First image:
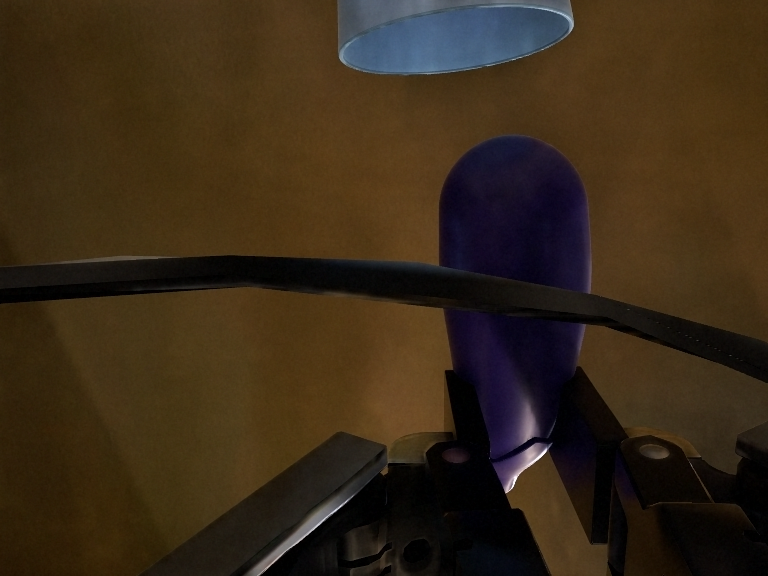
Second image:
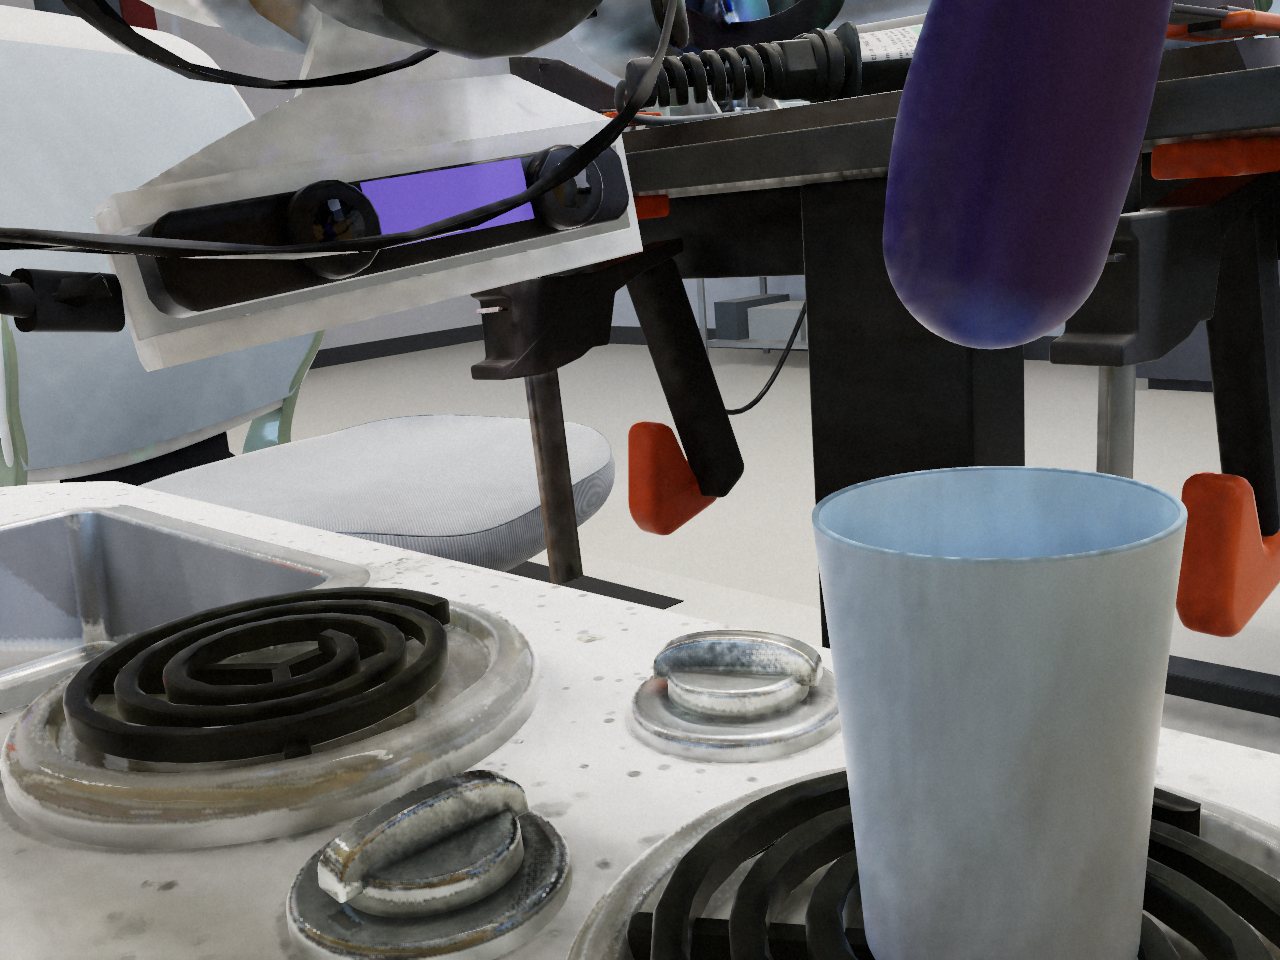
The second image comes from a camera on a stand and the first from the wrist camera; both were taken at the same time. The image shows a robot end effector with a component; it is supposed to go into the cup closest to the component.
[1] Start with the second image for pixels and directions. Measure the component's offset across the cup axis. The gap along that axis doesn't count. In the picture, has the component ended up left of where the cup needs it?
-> Yes
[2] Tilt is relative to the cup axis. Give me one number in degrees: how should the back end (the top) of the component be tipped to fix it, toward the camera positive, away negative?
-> -13°
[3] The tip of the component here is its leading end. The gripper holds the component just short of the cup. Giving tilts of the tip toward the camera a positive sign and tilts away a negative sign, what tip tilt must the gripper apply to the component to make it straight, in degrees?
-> +13°
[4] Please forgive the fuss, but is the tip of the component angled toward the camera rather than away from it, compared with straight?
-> No
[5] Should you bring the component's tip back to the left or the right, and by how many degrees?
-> The right, 14°
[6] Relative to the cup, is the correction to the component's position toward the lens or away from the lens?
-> Toward the lens
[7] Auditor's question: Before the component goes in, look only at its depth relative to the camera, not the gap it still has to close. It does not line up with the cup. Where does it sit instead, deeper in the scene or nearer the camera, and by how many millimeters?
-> Deeper in the scene, 11.7 mm
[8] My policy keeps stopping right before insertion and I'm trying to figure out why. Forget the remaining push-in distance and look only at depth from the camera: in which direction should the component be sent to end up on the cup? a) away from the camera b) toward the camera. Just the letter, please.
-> b
